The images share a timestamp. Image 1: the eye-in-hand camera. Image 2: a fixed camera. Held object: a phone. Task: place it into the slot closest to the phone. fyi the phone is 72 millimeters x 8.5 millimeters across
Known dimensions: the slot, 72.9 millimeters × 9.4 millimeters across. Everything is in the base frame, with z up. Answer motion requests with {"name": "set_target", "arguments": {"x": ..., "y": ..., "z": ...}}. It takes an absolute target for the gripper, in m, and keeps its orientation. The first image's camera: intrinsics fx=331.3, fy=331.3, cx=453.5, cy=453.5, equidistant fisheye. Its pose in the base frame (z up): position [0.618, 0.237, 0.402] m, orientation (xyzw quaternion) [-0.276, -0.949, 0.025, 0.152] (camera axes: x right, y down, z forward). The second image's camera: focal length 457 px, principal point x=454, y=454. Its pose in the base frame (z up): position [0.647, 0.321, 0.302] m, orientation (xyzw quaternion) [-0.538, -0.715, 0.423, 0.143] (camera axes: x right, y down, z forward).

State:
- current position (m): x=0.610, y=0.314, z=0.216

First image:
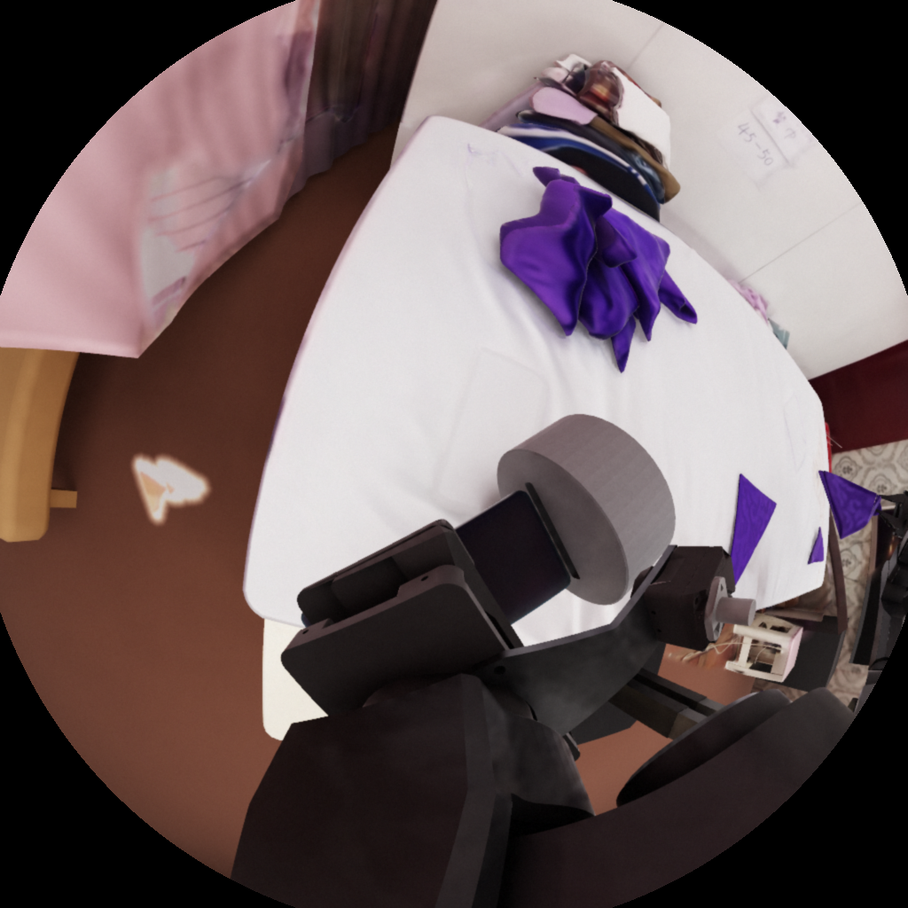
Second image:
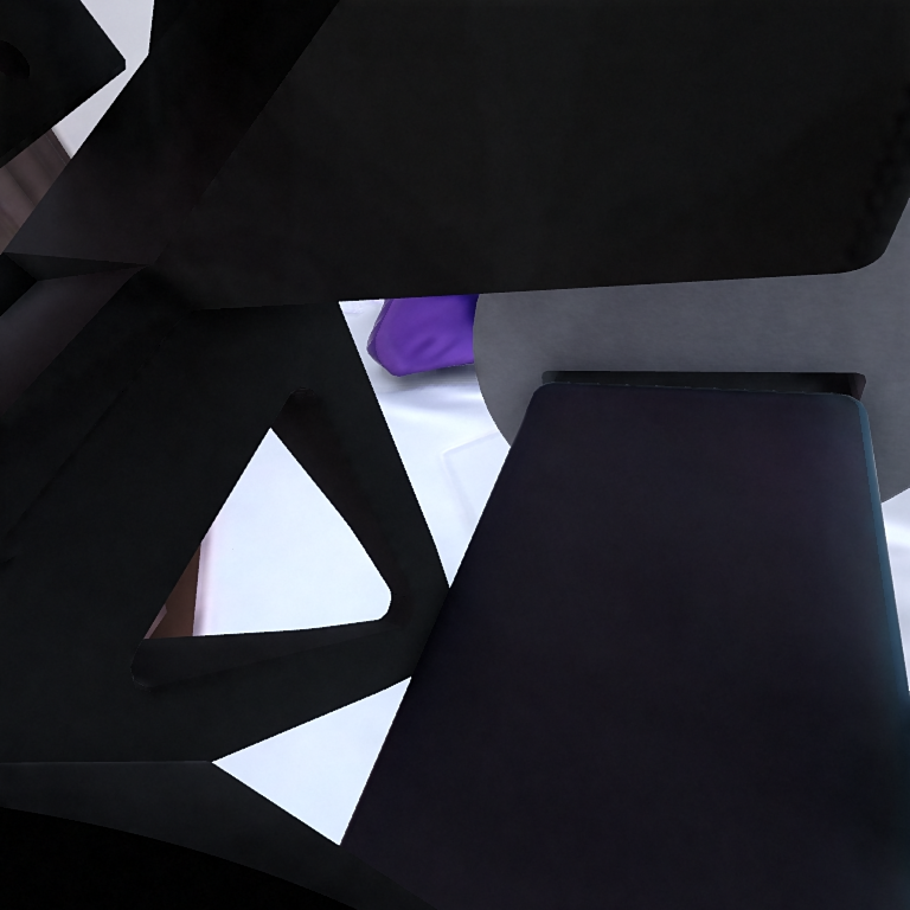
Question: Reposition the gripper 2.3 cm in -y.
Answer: {"name": "set_target", "arguments": {"x": 0.610, "y": 0.291, "z": 0.216}}
